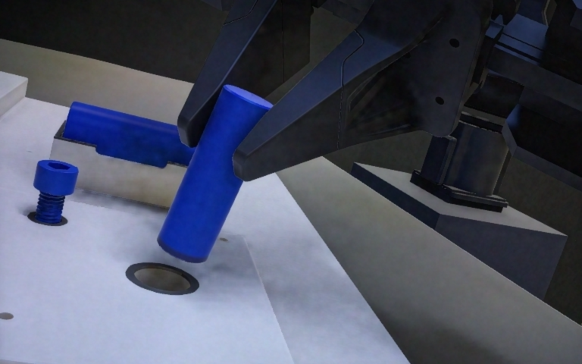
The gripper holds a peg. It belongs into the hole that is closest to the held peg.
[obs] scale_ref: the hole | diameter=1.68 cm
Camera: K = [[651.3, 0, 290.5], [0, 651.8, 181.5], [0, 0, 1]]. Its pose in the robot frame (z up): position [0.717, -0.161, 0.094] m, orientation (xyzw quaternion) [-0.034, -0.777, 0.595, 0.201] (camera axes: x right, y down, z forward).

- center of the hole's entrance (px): (163, 278)
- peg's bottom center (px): (181, 249)
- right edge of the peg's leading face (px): (207, 259)
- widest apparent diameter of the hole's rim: 58 px
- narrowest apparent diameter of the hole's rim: 23 px
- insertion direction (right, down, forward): [-0.27, 0.94, 0.21]
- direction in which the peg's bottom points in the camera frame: [-0.42, 0.88, 0.22]
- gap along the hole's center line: 10 mm
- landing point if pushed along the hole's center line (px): (173, 280)

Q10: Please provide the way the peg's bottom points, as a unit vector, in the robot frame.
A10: [0.14, -0.07, -0.99]

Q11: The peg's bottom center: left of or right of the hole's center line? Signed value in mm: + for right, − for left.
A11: 3

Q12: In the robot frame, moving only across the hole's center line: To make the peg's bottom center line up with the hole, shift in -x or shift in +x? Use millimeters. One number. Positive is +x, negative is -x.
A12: 3

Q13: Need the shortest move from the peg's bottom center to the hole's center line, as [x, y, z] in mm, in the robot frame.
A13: [3.2, -0.8, 0.0]

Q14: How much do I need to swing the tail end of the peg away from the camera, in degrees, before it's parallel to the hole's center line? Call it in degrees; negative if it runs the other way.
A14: 2

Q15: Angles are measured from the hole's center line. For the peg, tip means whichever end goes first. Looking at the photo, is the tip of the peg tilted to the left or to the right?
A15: To the left.
